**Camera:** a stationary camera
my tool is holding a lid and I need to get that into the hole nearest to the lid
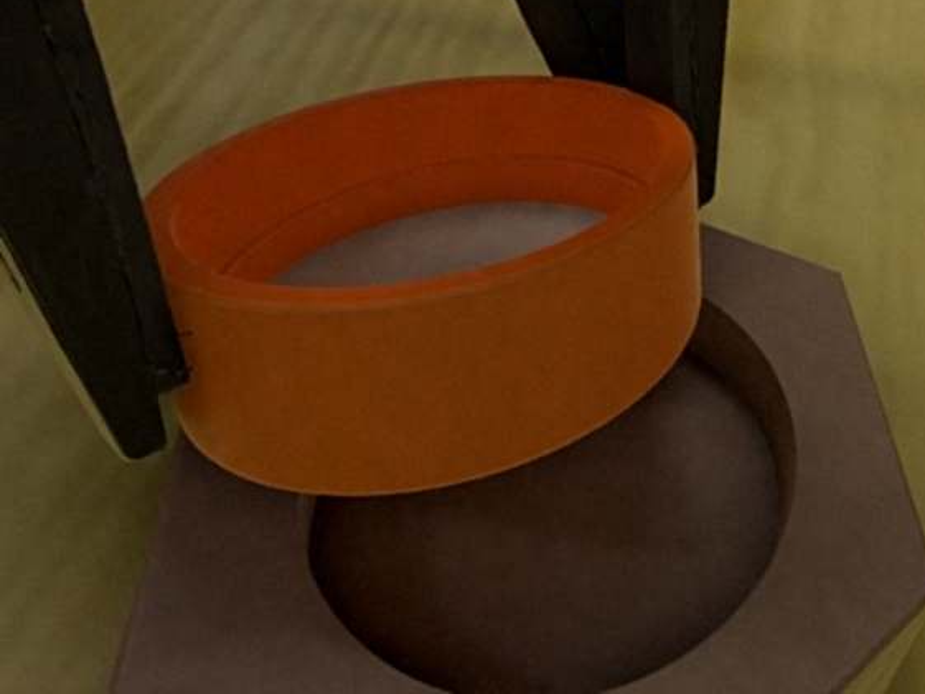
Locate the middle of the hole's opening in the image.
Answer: [565, 440]
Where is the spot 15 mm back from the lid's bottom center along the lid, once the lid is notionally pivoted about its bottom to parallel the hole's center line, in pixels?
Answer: [459, 224]
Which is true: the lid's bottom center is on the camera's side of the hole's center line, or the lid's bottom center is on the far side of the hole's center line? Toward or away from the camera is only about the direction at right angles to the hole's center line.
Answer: far side
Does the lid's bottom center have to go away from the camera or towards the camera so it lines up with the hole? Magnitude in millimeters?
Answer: towards, 8 mm
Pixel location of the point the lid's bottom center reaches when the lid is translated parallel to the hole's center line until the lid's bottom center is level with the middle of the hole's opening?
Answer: [461, 385]
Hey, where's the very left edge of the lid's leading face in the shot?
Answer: [190, 365]
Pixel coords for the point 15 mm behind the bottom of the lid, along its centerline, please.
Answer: [441, 195]
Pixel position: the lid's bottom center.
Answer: [460, 324]
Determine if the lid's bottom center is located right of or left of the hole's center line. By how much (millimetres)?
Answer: left, 11 mm
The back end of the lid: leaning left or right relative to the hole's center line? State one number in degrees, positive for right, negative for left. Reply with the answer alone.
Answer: -8.0
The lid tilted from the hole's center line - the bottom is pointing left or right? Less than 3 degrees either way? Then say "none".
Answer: right
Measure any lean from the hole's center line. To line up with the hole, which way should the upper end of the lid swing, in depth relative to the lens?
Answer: Toward the lens
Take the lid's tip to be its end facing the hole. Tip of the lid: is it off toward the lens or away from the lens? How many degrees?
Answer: Toward the lens, 19.0°
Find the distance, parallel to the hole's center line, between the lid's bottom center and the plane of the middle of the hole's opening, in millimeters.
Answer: 11 mm
